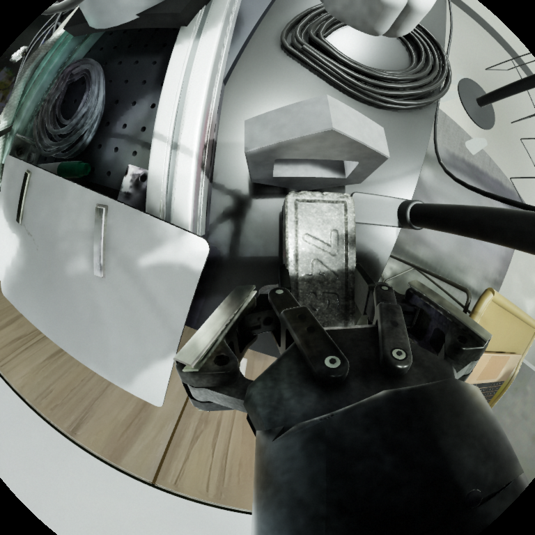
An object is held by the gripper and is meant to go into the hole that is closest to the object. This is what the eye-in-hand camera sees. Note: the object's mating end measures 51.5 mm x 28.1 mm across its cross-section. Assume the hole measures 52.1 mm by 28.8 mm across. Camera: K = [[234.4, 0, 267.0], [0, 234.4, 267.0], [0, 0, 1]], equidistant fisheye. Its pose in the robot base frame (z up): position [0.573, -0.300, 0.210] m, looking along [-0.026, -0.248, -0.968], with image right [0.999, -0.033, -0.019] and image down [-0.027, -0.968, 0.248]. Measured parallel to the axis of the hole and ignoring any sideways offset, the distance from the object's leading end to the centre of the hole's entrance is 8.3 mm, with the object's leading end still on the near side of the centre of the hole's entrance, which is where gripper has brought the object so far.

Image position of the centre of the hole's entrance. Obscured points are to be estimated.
(314,168)

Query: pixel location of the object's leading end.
(316,195)

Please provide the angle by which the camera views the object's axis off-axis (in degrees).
74

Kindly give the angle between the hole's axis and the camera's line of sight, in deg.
67

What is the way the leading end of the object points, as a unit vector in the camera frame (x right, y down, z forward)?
[-0.02, -1.00, -0.02]

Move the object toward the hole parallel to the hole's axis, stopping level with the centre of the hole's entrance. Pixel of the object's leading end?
(315,184)

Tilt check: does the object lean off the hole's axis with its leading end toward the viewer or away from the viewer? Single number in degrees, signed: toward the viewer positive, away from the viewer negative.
0

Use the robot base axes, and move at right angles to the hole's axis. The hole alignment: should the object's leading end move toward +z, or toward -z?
+z

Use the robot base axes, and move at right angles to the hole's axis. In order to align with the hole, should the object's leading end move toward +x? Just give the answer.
No

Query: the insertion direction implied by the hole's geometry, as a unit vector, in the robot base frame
[0.00, 0.97, -0.24]

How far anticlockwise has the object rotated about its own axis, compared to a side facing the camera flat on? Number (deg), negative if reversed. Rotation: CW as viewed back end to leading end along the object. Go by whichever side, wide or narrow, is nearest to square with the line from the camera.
-12

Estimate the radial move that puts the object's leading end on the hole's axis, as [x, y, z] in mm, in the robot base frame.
[-6.2, 7.5, 30.2]

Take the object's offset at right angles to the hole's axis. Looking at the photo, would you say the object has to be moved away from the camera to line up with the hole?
No
